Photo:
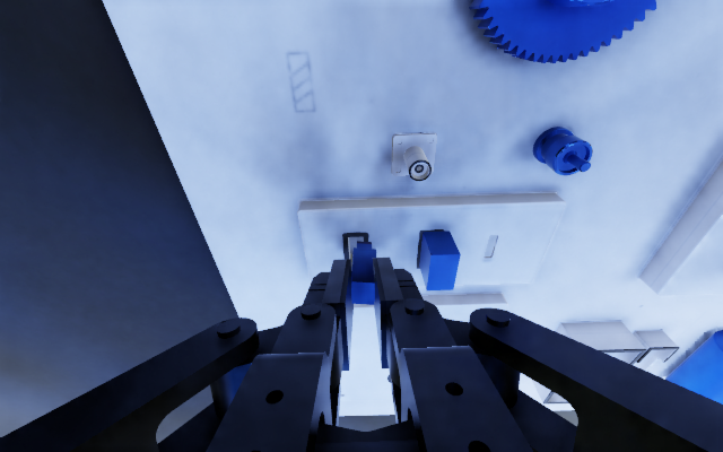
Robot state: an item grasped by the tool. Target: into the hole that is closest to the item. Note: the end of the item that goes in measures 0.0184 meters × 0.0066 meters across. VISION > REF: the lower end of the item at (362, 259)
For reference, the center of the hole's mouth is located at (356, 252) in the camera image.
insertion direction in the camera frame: [-0.01, -0.57, 0.82]
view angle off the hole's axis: 40°
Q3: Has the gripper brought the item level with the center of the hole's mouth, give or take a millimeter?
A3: no
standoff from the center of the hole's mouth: 7.1 mm
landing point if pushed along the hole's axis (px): (362, 249)
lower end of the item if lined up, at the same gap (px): (356, 262)
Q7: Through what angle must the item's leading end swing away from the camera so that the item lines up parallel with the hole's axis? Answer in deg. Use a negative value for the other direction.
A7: -13
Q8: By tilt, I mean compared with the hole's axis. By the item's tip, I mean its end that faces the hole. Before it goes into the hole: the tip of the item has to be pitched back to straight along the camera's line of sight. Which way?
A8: Toward the lens
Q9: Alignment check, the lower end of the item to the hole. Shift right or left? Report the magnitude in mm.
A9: left, 2.9 mm
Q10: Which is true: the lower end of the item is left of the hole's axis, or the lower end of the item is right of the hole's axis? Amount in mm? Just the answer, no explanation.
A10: right, 2.9 mm
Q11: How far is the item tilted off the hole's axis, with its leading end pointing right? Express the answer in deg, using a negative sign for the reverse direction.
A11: 0
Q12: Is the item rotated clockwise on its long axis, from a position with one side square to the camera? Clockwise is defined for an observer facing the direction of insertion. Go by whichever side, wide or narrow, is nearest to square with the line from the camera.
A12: yes
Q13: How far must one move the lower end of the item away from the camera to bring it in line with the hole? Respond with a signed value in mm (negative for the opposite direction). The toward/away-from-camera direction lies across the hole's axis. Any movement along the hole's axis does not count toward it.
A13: 2.0
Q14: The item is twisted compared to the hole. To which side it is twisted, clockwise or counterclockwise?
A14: Clockwise
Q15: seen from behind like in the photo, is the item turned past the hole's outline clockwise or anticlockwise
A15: clockwise
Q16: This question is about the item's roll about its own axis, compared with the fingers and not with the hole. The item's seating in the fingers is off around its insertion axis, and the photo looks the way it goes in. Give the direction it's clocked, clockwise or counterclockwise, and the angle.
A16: clockwise, 6°
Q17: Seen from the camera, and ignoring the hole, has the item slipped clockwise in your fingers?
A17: Yes
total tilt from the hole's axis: 13°
